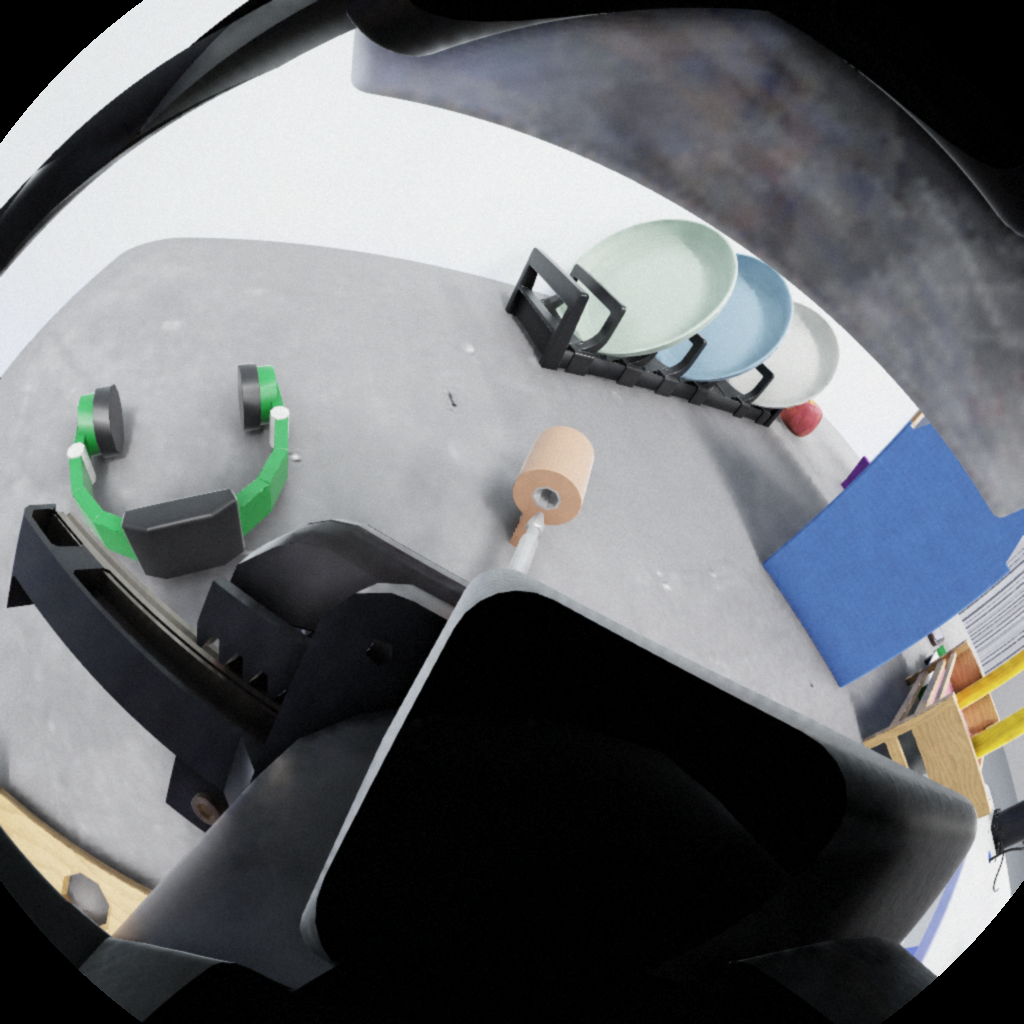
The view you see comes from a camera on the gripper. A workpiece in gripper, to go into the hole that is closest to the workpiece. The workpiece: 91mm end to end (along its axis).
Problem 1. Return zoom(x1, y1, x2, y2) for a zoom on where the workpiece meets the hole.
zoom(500, 480, 600, 580)
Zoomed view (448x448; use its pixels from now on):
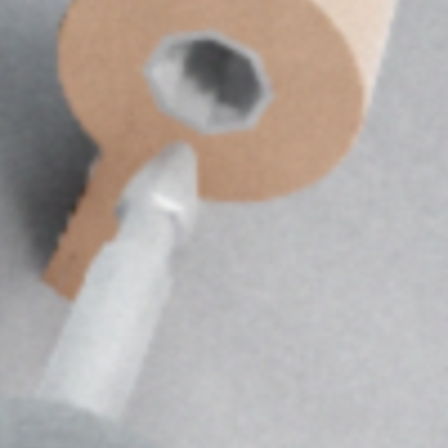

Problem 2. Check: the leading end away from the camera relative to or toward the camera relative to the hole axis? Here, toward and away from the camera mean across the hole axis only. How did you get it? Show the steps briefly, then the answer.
Leading end at (180, 150), hole at (208, 83)
Gap along the axis ≈ 8.0 mm
Pushed straight in, it lands at (200, 100)
Its miss has a component of 18.9 px away from the camera
Scale that way ≈ 7.63 px/mm
Offset = 18.9 / 7.63 = 2.5 mm
=> Away

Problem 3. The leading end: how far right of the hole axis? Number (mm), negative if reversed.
-0.2

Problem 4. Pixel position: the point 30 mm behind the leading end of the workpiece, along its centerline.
(93, 368)

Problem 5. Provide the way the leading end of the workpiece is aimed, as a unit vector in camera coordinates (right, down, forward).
[0.30, -0.62, 0.72]

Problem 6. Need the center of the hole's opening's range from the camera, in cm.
19.4 cm

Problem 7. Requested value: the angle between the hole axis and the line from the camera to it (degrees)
40°
